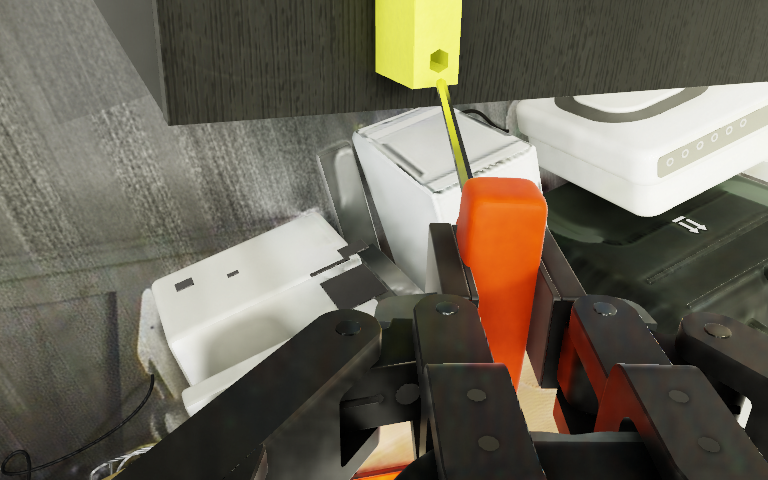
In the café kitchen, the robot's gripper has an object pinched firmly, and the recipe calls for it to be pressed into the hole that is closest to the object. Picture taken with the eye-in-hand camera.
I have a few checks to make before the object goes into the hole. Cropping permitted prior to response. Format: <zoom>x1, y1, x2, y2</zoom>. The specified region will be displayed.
<zoom>370, 10, 490, 130</zoom>
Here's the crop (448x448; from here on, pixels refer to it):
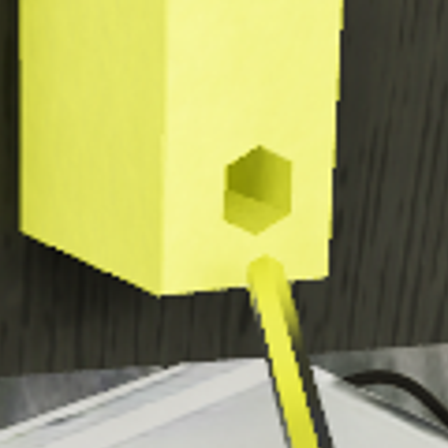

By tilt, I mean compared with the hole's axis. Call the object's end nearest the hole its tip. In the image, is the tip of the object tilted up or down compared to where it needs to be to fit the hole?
up

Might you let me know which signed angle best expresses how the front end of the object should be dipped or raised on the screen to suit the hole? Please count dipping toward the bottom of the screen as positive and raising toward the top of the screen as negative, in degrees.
+15°

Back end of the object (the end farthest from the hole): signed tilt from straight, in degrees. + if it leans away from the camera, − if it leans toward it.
-22°

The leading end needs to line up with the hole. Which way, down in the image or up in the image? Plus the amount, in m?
0.0082 m up

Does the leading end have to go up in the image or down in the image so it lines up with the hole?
Up
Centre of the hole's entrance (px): (257, 190)
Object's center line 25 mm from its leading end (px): (280, 345)
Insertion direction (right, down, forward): [-0.43, -0.40, 0.81]
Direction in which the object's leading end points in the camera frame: [0.00, -0.53, 0.85]
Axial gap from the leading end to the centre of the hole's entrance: 0.0059 m
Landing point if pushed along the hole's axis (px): (240, 260)
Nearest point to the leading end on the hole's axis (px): (282, 199)
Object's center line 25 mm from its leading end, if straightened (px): (377, 317)
